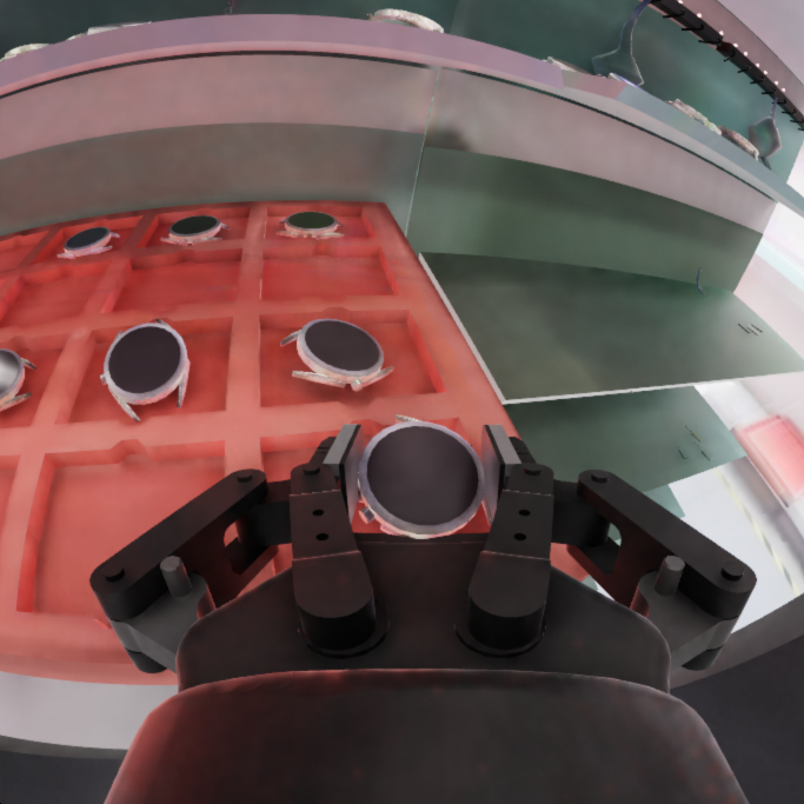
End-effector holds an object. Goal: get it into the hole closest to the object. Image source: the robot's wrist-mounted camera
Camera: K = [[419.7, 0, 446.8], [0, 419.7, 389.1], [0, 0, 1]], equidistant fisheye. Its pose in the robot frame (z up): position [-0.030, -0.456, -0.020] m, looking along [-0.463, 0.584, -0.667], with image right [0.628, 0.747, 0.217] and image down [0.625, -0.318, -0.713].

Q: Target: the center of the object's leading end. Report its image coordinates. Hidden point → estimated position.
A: (419, 485)
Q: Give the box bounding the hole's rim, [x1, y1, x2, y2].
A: [258, 410, 527, 619]
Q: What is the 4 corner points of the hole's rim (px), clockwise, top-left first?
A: (258, 429), (456, 410), (527, 565), (279, 619)
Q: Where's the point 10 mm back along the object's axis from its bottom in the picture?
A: (423, 473)
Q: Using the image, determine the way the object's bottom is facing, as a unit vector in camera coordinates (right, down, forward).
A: [-0.22, 0.63, 0.74]
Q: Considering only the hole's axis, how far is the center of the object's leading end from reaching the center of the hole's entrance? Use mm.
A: 9.5 mm
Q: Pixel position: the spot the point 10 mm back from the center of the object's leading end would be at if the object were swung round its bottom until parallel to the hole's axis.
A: (423, 470)
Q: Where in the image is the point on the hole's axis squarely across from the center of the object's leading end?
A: (385, 484)
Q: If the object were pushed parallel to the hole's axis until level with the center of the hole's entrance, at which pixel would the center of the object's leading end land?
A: (415, 498)
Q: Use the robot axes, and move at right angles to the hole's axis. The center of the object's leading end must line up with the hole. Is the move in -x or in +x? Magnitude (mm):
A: -x, 6.8 mm
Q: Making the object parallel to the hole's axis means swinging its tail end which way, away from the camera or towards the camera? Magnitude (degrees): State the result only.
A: away, 6.4°
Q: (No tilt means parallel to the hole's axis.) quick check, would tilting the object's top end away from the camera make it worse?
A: no
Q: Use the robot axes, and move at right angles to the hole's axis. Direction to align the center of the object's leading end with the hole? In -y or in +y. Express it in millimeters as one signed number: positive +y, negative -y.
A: -10.5
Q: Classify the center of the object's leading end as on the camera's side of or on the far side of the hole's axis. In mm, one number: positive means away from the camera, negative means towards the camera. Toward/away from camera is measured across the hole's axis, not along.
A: 3.3
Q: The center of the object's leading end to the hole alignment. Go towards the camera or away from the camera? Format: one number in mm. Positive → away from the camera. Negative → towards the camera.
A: -3.3
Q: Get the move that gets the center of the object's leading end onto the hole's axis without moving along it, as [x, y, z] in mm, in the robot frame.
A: [-6.8, -10.5, 0.0]
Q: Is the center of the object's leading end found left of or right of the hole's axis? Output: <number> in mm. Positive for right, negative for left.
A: 12.1
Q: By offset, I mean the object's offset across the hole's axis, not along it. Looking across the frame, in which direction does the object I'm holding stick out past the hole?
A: To the right.
